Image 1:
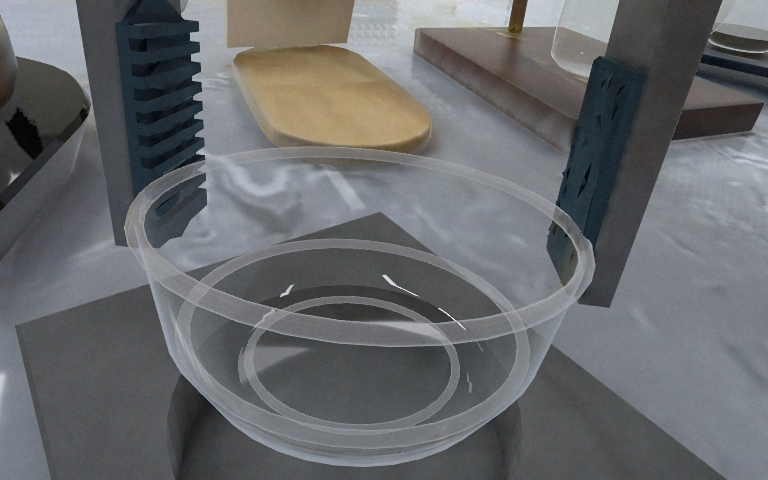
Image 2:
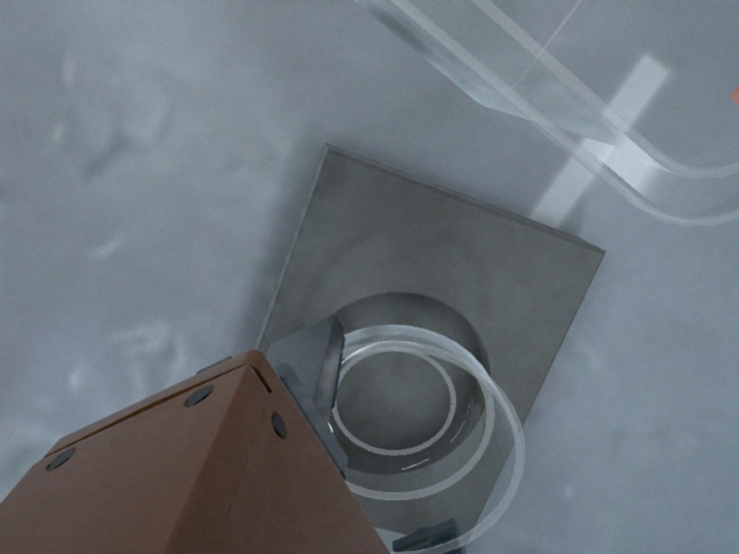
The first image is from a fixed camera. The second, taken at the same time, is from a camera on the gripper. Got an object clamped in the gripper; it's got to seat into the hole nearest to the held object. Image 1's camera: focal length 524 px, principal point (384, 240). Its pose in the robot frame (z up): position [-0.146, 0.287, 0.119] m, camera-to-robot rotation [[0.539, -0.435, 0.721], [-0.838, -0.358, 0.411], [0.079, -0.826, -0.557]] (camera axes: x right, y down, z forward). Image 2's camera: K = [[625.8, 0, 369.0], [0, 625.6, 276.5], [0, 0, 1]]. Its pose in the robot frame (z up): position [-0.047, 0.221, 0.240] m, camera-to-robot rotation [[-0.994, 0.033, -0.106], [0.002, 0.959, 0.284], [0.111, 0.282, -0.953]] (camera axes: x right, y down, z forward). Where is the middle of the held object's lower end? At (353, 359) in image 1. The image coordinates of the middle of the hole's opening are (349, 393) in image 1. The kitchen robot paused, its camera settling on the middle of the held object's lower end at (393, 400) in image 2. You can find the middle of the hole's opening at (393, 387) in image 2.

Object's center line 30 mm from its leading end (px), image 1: (365, 233)
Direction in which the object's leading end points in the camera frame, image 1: [-0.10, 0.90, 0.41]
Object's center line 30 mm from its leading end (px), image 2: (393, 449)
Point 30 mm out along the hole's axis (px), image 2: (406, 427)
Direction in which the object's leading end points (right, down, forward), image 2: [0.04, -0.35, 0.94]
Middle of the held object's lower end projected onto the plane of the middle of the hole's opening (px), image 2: (389, 388)
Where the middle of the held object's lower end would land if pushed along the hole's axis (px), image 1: (351, 388)
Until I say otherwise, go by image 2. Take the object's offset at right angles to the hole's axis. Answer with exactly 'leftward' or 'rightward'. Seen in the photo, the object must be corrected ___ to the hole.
rightward
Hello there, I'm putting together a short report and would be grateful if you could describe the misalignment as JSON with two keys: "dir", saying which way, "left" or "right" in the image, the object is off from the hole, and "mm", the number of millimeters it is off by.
{"dir": "left", "mm": 1.4}
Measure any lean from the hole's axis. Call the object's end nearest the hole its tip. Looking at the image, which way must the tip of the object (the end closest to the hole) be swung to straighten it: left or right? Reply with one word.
left
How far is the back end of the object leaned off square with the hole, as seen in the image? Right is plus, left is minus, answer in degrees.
-9°
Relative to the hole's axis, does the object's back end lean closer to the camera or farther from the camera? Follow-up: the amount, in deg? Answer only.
Farther, 1 deg
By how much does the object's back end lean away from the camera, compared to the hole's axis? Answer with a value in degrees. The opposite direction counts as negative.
1
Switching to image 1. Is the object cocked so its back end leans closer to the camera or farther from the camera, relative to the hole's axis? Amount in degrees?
Farther, 9 deg
